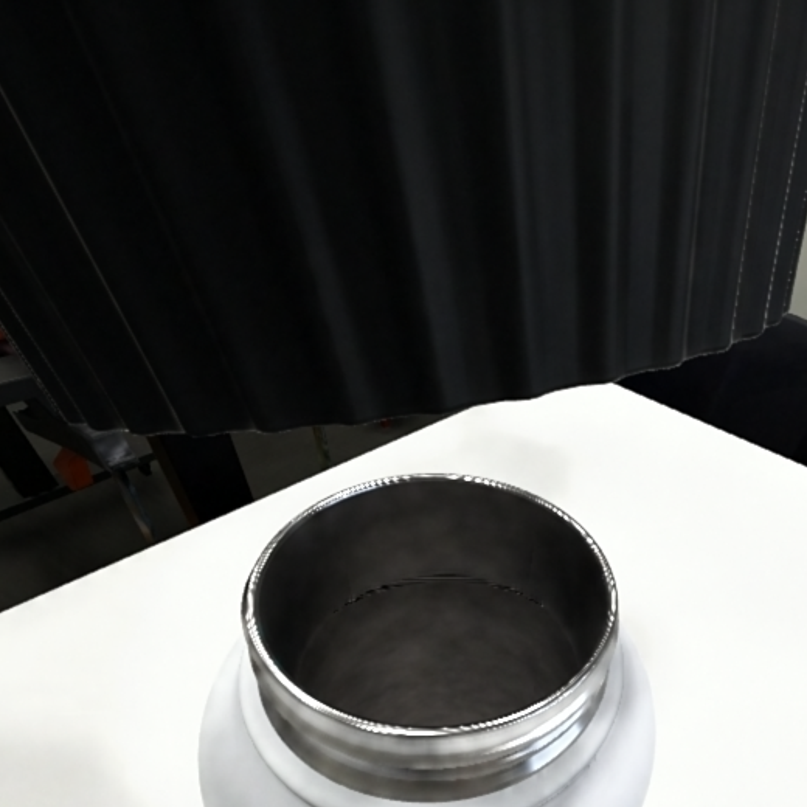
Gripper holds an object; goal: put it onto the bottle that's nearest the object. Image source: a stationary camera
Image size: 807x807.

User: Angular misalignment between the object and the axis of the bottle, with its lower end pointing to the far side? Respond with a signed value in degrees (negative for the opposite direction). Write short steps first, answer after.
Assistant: If it were straight, the object would be seen about 70° from end-on
It's seen about 83° from end-on
Its rear end leans 83 - 70 = 13° to the far side, so its lower end points to the near side
Final answer: -13
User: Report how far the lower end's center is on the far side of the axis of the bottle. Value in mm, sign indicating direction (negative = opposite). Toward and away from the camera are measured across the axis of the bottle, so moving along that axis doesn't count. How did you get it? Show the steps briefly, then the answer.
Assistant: Lower end at (442, 332), bottle at (442, 572)
Gap along the axis ≈ 36.5 mm
Pushed straight on, it lands at (444, 573)
Its miss has a component of 1.0 px to the near side
Scale that way ≈ 4.39 px/mm
Offset = 1.0 / 4.39 = 0.2 mm
Final answer: -0.2
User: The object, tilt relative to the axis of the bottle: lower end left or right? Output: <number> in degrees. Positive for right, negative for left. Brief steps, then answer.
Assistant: Lower end at (442, 332)
20 mm back along its center line: (393, 74)
If it were straight, that would be at (439, 69)
The difference has a component of 48.3 px left
At about 12.55 px/mm, that's 48.3 / 12.55 = 3.8 mm
Its rear end leans asin(3.8 / 20) = 11° that way, so its lower end points right
Final answer: 11
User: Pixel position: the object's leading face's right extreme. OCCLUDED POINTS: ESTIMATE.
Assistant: (742, 291)
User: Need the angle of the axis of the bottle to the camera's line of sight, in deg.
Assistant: 46°
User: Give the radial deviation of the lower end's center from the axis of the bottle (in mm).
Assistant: 0.4 mm
